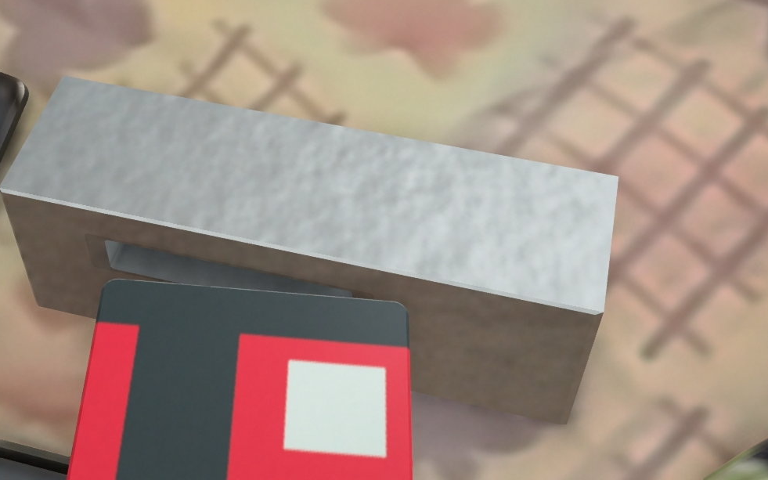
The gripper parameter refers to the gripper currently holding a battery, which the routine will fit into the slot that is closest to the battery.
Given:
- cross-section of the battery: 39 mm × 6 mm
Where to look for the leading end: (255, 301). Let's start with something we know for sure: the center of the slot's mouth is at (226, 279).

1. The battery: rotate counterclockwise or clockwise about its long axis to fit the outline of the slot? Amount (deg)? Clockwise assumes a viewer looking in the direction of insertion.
counterclockwise, 5 deg
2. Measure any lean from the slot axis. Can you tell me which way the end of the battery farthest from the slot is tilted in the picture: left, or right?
Right
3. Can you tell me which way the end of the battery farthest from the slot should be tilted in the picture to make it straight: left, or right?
Left
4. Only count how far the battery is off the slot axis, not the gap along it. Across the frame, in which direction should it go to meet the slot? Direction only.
left
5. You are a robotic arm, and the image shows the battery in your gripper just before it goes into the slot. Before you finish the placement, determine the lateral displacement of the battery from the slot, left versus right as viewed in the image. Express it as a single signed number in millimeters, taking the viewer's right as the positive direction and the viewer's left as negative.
+4.9 mm
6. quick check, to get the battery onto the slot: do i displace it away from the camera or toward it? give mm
away from the camera, 27.8 mm
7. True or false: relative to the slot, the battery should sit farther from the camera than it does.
True
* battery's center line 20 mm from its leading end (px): (244, 443)
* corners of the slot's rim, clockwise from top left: (104, 239), (352, 291), (351, 320), (110, 268)
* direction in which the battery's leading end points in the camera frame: [0.06, -0.76, 0.65]
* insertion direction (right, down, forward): [0.27, -0.73, 0.63]
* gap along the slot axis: 19.7 mm
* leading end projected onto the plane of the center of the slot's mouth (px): (294, 188)
